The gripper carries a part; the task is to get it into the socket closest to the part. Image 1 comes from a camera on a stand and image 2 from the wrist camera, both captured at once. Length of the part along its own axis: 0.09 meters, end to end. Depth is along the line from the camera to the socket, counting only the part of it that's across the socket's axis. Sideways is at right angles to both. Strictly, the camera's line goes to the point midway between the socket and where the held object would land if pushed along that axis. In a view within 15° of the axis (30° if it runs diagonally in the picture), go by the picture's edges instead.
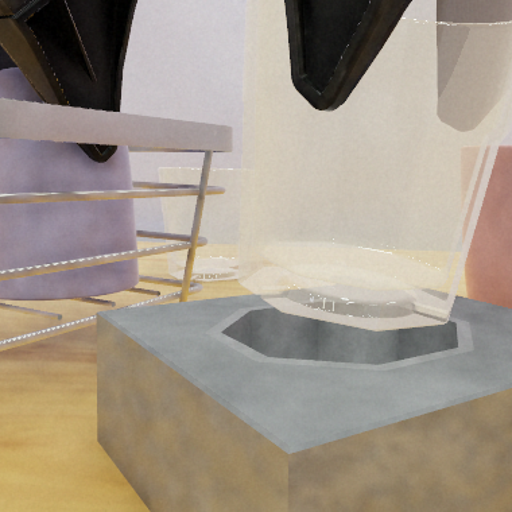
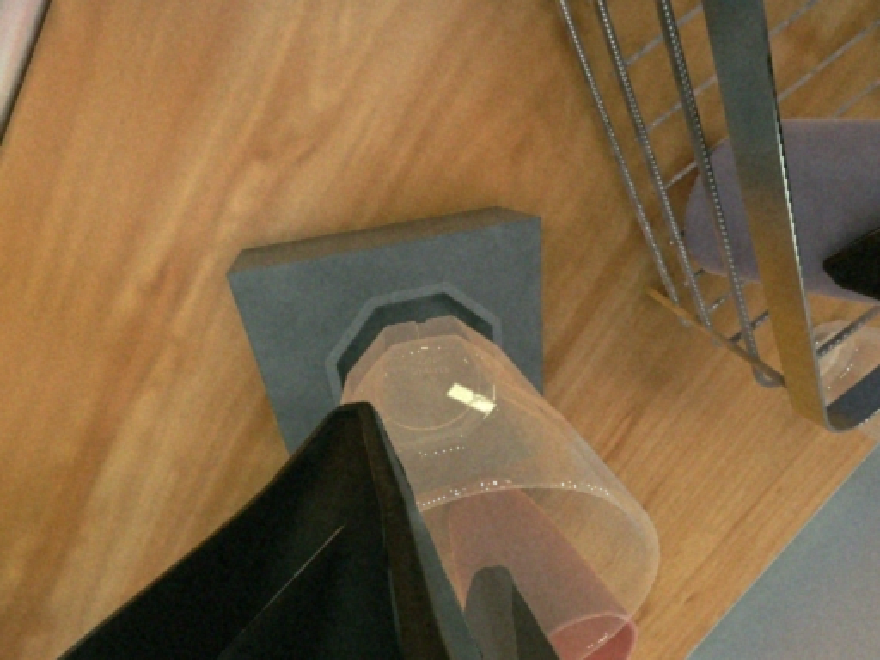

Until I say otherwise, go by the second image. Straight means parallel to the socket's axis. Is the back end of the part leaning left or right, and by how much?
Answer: Left, 8°

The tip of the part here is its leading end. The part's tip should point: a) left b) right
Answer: a
